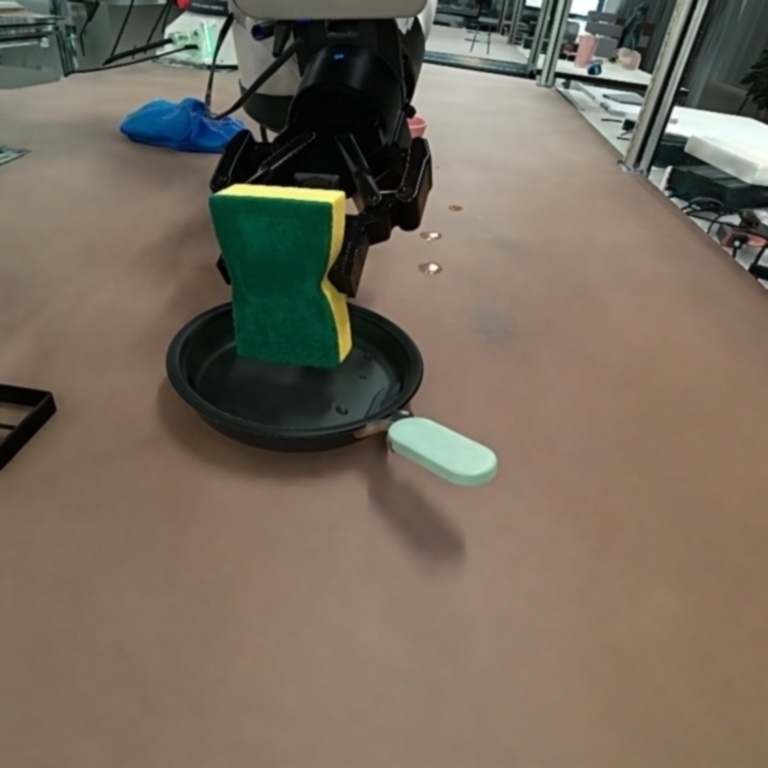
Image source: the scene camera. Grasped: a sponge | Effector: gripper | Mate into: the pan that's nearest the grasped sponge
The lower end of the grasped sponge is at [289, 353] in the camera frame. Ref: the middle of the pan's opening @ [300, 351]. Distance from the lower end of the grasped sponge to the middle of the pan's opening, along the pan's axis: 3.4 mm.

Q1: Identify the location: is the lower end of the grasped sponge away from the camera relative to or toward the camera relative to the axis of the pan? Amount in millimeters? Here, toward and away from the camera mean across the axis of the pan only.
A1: Toward, 8.0 mm
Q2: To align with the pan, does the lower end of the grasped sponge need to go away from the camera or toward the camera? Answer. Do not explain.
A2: Away
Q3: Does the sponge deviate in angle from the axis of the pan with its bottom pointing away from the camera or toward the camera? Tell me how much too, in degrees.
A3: Toward, 3 degrees
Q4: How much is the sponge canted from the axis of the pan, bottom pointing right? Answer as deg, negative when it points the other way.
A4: +6
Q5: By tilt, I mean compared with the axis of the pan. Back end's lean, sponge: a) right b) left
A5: b
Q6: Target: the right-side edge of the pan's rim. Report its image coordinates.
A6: [414, 355]
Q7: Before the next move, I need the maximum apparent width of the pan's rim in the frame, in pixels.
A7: 238 px
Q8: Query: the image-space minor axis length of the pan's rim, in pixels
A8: 130 px
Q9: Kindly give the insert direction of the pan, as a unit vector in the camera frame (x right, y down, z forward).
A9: [-0.11, 0.80, 0.58]
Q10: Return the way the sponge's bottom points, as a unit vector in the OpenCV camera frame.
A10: [0.00, 0.83, 0.56]
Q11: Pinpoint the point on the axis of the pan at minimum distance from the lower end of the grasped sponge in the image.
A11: [300, 347]
